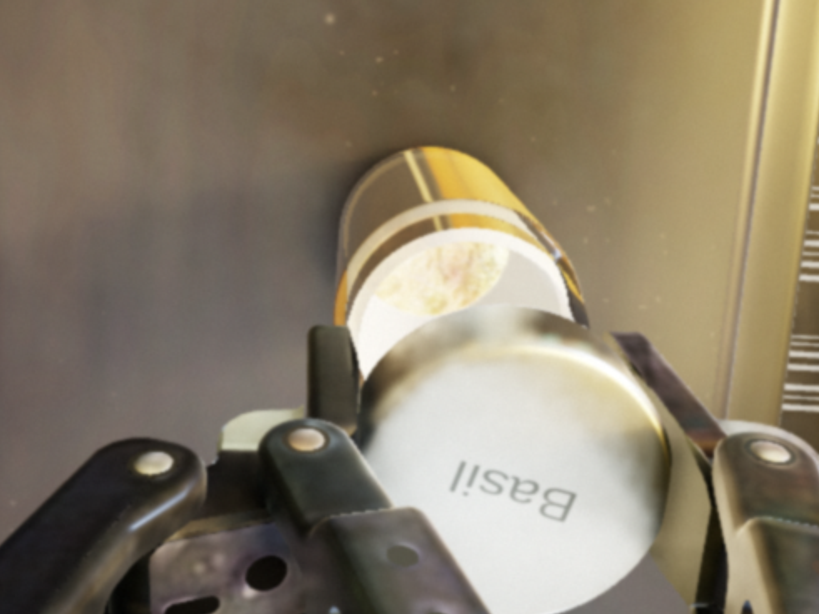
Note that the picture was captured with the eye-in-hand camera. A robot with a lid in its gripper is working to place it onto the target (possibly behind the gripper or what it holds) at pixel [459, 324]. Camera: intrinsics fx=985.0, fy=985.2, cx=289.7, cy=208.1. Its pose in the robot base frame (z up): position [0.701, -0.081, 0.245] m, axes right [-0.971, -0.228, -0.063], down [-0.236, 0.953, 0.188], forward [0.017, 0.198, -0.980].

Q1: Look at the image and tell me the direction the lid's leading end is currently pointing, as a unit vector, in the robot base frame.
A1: [0.07, -0.10, -0.99]
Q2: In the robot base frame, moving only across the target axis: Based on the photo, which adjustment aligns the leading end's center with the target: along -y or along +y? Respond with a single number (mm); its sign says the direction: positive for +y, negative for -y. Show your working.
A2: Move right ≈ 0.5 mm, along [-0.84, -0.54, 0.00]
Move farther from the camera ≈ -10.0 mm, along [-0.54, 0.84, 0.00]
y: 0.5 × -0.54 + -10.0 × 0.84 = -8.7 mm
Answer: -8.7
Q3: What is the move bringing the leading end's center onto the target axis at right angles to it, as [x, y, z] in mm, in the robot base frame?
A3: [5.0, -8.7, 0.0]
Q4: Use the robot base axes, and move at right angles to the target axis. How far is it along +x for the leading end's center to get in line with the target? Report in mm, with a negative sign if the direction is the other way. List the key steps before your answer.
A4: Move right ≈ 0.5 mm, along [-0.84, -0.54, 0.00]
Move farther from the camera ≈ -10.0 mm, along [-0.54, 0.84, 0.00]
x: 0.5 × -0.84 + -10.0 × -0.54 = 5.0 mm
Answer: 5.0
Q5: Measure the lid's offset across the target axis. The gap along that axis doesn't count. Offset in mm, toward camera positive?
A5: -10.0 mm
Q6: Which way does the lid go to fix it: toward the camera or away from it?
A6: Toward the camera, 10.0 mm.
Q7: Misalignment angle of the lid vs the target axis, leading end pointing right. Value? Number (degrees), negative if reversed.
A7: 0
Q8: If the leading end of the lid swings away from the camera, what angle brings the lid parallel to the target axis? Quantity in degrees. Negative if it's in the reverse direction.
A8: 7
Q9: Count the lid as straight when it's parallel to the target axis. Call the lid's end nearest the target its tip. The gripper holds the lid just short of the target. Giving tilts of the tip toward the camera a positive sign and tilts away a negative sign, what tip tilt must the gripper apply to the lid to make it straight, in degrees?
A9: -7°
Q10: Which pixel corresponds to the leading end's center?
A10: (494, 439)
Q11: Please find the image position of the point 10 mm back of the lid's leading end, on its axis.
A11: (507, 476)
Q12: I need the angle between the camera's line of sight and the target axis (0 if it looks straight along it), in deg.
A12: 18
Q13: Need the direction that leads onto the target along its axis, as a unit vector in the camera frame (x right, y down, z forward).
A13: [0.06, -0.19, 0.98]
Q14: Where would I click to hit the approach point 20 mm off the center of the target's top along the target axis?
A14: (472, 363)
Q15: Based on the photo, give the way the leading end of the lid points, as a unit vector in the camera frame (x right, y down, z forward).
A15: [0.02, -0.29, 0.96]
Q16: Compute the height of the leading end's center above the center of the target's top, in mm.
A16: 26.2
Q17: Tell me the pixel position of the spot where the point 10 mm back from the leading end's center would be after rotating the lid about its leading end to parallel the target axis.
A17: (504, 469)
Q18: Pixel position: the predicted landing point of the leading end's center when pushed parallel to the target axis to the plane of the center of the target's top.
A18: (473, 377)
